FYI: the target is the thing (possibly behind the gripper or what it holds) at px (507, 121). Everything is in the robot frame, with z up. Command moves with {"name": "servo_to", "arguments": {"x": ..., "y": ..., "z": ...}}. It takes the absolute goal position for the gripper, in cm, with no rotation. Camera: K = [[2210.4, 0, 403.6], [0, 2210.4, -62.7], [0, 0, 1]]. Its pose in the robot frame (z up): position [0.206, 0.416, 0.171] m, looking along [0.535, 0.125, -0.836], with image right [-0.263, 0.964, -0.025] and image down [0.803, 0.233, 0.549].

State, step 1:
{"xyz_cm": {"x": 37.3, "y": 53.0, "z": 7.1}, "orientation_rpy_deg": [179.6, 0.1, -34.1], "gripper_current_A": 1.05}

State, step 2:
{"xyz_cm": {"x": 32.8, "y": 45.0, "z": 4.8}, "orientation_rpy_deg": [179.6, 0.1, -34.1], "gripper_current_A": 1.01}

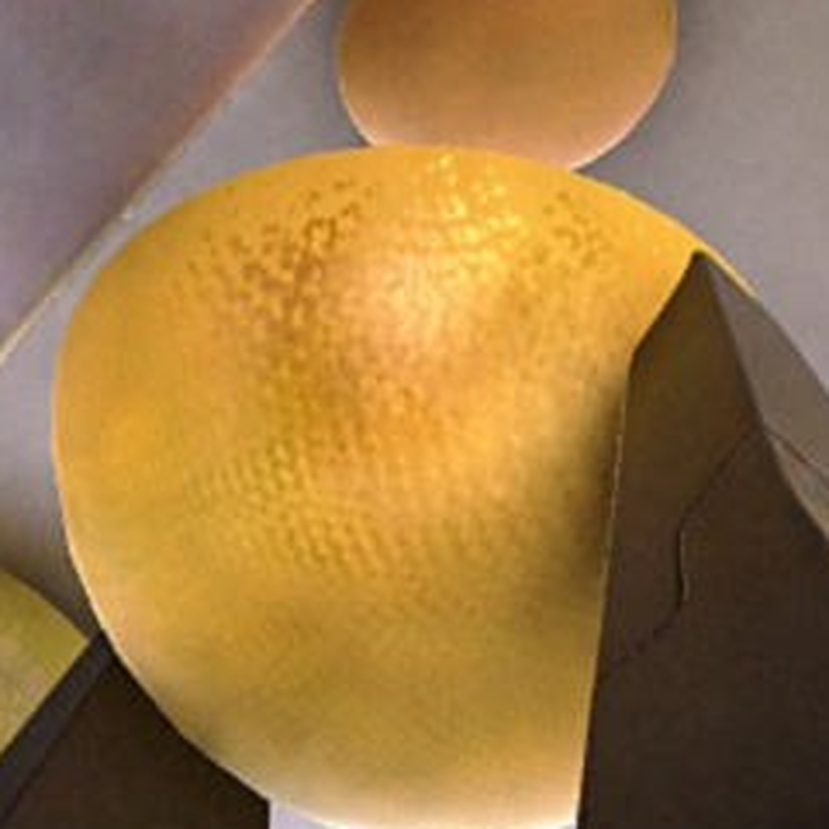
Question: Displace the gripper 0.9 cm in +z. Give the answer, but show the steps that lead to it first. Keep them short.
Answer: Now at {"x": 32.8, "y": 45.0, "z": 4.8}
Move by {"x": 0.0, "y": 0.0, "z": 0.9}
x: 32.8 + 0.0 = 32.8
y: 45.0 + 0.0 = 45.0
z: 4.8 + 0.9 = 5.7
=> {"name": "servo_to", "arguments": {"x": 32.8, "y": 45.0, "z": 5.7}}
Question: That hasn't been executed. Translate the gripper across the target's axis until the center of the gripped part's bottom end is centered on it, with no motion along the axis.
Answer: {"name": "servo_to", "arguments": {"x": 32.2, "y": 45.6, "z": 4.8}}
